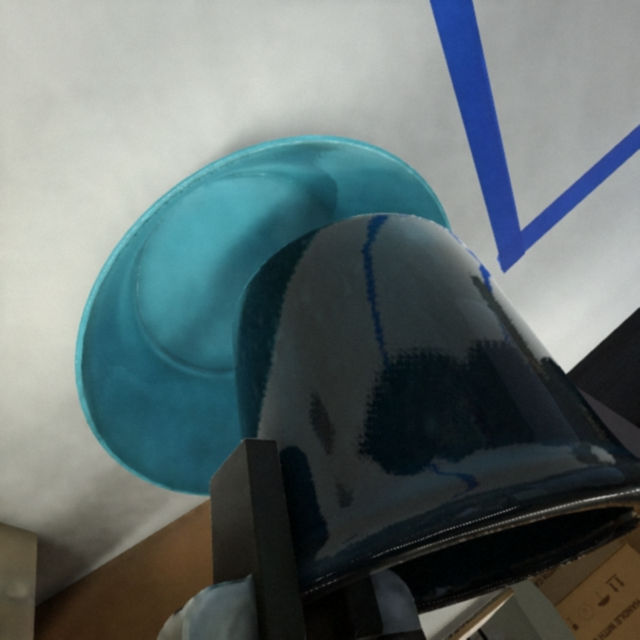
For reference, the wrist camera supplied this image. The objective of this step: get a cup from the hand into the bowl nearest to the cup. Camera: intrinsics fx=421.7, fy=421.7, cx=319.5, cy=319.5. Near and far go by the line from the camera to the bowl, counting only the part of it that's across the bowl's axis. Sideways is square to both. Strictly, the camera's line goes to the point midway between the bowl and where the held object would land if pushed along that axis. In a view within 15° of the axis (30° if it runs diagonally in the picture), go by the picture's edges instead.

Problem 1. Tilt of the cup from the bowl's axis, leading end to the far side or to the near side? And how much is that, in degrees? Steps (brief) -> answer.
If it were straight, the cup would be seen about 46° from end-on
It's seen about 50° from end-on
Its tail end leans 50 - 46 = 4° to the far side, so its leading end points to the near side
Final answer: Near side, 4°

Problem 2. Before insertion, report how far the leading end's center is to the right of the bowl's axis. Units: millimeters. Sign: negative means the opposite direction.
25.9

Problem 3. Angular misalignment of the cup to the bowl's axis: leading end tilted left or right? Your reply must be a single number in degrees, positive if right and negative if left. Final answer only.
19

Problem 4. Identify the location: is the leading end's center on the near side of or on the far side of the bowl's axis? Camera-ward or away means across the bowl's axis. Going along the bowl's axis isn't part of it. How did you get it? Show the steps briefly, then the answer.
Leading end at x=355, y=316, bowl at x=302, y=350
Gap along the axis ≈ 18.0 mm
Pushed straight in, it lands at x=332, y=295
Its miss has a component of 20.3 px to the near side
Scale that way ≈ 1.7 px/mm
Offset = 20.3 / 1.7 = 11.9 mm
Final answer: Near side

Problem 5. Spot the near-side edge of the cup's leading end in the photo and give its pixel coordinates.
x=291, y=238

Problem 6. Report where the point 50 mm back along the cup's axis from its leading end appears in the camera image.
x=399, y=429

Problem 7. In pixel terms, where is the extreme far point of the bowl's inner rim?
x=379, y=424

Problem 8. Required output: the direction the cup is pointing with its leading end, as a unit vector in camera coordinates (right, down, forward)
[-0.22, -0.72, 0.66]

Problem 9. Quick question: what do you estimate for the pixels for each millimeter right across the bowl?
2.3
